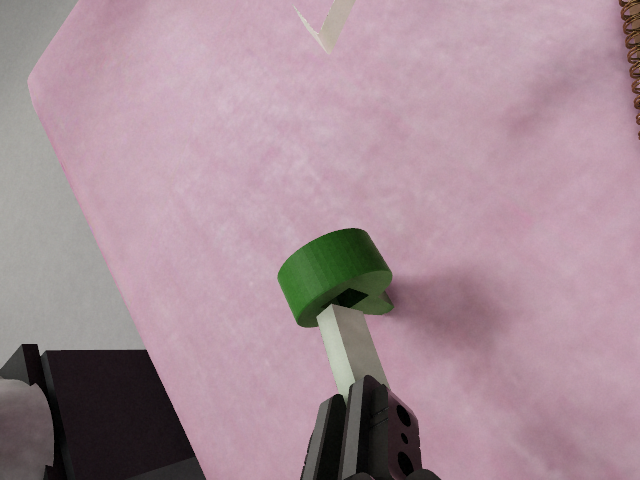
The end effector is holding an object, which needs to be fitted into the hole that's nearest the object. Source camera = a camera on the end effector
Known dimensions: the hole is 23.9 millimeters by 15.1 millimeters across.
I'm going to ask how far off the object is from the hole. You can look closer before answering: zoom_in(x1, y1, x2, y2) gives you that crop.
zoom_in(250, 280, 390, 420)
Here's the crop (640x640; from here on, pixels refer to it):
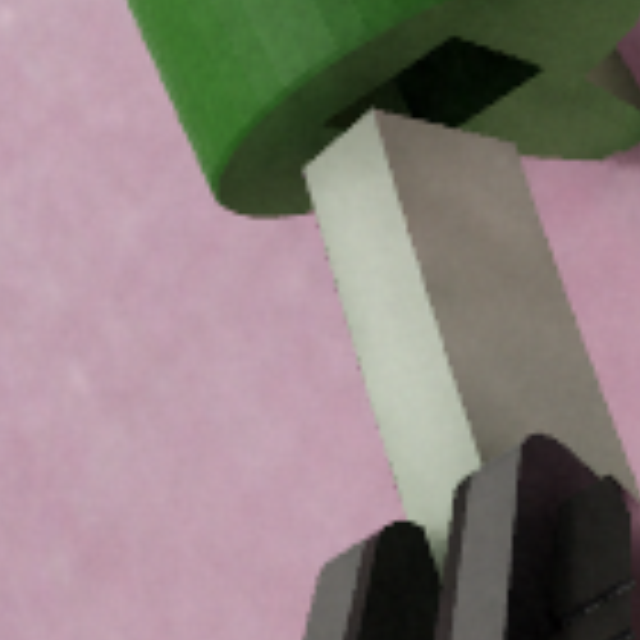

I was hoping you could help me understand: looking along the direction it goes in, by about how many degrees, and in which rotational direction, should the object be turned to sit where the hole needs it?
14° clockwise

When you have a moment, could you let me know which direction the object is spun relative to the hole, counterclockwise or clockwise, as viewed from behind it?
Counterclockwise

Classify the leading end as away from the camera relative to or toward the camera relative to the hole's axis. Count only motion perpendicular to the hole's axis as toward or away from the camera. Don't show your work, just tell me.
toward

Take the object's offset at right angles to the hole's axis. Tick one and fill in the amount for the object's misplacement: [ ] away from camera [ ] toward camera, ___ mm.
Toward camera, 4 mm

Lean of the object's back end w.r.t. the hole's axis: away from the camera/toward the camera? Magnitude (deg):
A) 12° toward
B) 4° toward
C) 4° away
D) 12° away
A

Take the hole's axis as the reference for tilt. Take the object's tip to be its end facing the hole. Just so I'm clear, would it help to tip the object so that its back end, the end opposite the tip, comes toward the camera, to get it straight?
No

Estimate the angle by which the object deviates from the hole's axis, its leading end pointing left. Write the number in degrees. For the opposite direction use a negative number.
-6

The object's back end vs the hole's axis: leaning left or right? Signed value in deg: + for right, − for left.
-6
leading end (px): (411, 155)
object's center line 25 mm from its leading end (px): (503, 409)
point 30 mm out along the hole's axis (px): (593, 386)
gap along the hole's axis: 5 mm
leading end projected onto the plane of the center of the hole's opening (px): (386, 107)
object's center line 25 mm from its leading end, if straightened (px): (540, 409)
